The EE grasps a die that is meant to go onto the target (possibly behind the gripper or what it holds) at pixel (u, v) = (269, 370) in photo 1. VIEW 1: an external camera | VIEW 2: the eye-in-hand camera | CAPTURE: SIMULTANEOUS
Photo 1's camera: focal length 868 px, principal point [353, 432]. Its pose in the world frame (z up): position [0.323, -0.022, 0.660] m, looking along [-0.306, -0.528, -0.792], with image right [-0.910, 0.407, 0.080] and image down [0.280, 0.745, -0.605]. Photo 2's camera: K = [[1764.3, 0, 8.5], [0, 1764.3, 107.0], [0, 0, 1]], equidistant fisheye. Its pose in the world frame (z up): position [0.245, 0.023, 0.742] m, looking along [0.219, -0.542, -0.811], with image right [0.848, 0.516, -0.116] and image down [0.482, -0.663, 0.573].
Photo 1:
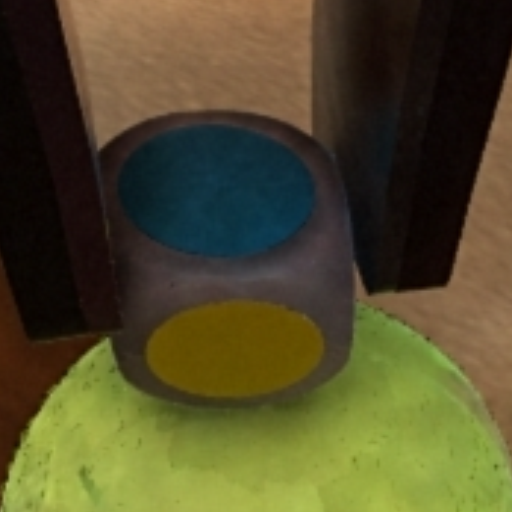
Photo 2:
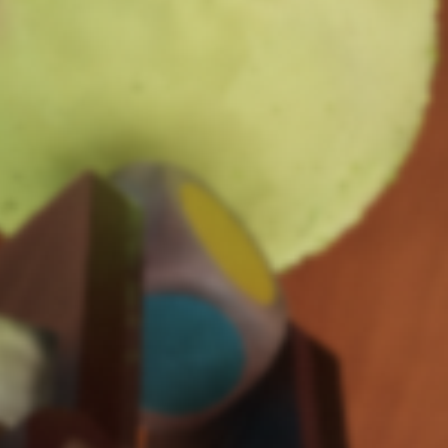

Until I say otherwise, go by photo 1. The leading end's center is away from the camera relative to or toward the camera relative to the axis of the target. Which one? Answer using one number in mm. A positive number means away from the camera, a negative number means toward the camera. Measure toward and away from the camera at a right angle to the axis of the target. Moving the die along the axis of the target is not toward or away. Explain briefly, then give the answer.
Photo 1: leading end at [229, 329], target at [269, 370]
Photo 2: leading end at [150, 242], target at [150, 189]
Let g be the gap along the axis, d the offset away from photo 1's camera, and s the offset to the right in photo 1
s ≈ -3.8 mm
In photo 1 it looks 4.0 mm out along the axis: 0.66 g + 0.75 d + 0.03 s = 4.0
In photo 2 it looks 0.5 mm across the axis (right is positive): -0.76 d - 0.65 s = 0.5
Solving: g = 3.3 mm, d = 2.6 mm
So: 2.6

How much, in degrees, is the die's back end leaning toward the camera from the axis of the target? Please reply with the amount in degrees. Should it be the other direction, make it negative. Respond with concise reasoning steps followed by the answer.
Leading end at [229, 329]
10 mm back along its center line: [227, 260]
If it were straight, that would be at [226, 249]
The difference has a component of 10.3 px toward the camera
At about 7.7 px/mm, that's 10.3 / 7.7 = 1.3 mm
Its back end leans asin(1.3 / 10) = 7° that way, so its leading end points away from the camera
So: 7
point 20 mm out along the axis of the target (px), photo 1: [270, 206]
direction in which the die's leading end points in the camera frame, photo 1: [-0.10, 0.49, 0.86]
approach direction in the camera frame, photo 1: [-0.08, 0.60, 0.79]
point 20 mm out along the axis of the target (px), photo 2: [139, 316]
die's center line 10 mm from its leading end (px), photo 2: [155, 298]
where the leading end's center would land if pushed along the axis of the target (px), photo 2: [152, 224]
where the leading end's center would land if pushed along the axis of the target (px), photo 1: [230, 350]

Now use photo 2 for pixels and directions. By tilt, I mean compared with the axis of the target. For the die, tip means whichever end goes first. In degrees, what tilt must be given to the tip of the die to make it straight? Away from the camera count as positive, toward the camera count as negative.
-6°

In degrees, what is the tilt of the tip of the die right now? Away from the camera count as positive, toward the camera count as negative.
+6°

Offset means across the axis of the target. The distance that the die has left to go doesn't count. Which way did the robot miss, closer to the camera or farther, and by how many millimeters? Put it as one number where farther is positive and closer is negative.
+4.7 mm

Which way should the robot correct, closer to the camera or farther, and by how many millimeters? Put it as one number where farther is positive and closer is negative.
-4.7 mm
